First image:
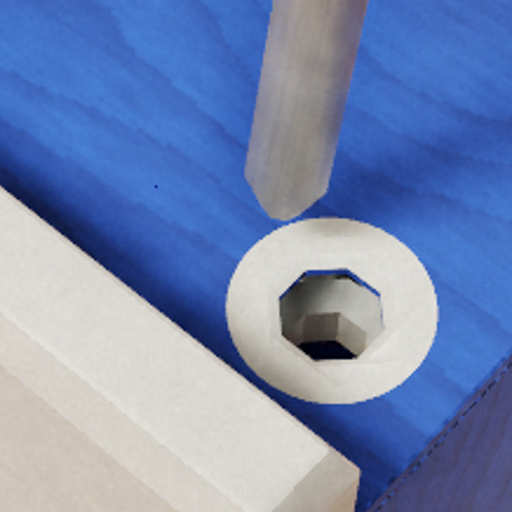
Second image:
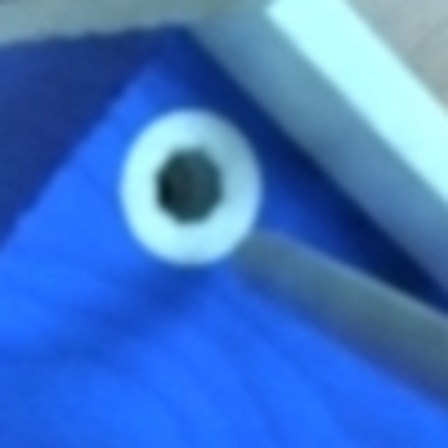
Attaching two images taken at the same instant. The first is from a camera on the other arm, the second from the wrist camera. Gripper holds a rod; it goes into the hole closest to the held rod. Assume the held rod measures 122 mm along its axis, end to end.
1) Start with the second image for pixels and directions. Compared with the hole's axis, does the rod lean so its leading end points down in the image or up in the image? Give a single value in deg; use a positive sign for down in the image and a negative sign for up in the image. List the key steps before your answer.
Leading end at (243, 251)
30 mm back along its center line: (355, 314)
If it were straight, that would be at (377, 274)
The difference has a component of 41.7 px down in the image
At about 9.96 px/mm, that's 41.7 / 9.96 = 4.2 mm
Its rear end leans asin(4.2 / 30) = 8° that way, so its leading end points up in the image
Answer: -8

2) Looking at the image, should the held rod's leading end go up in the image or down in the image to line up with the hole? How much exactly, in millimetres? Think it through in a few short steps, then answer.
Leading end at (243, 251), hole at (192, 187)
Gap along the axis ≈ 4.9 mm
Pushed straight in, it lands at (225, 247)
Its miss has a component of 55.0 px down in the image
Scale that way ≈ 8.4 px/mm
Offset = 55.0 / 8.4 = 6.5 mm
Answer: 6.5 mm up

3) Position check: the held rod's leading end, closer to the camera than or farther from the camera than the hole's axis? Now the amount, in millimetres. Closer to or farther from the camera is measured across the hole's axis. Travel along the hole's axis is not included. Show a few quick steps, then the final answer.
The second image: leading end at (243, 251), hole at (192, 187)
The first image: leading end at (281, 206), hole at (331, 309)
Let g be the gap along the axis, d the offset away from the second image's camera, and s the offset downward in the second image
s ≈ 6.6 mm
In the second image it looks 6.7 mm out along the axis: 0.42 g + 0.91 d - 0.04 s = 6.7
In the first image it looks -5.2 mm across the axis (right is positive): -1.0 d + 0.02 s = -5.2
Solving: g = 5.0 mm, d = 5.3 mm
Answer: 5.3 mm farther

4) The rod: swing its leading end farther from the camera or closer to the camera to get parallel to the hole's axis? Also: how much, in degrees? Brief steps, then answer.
Leading end at (243, 251)
30 mm back along its center line: (355, 314)
If it were straight, that would be at (377, 274)
The difference has a component of 15.7 px closer to the camera
At about 8.47 px/mm, that's 15.7 / 8.47 = 1.9 mm
Its rear end leans asin(1.9 / 30) = 4° that way, so its leading end points farther from the camera
Answer: 4 degrees closer
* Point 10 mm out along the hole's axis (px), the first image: (338, 253)
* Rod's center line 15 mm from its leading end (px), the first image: (303, 93)
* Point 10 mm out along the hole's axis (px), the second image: (229, 191)
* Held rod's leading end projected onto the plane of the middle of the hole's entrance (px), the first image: (279, 234)
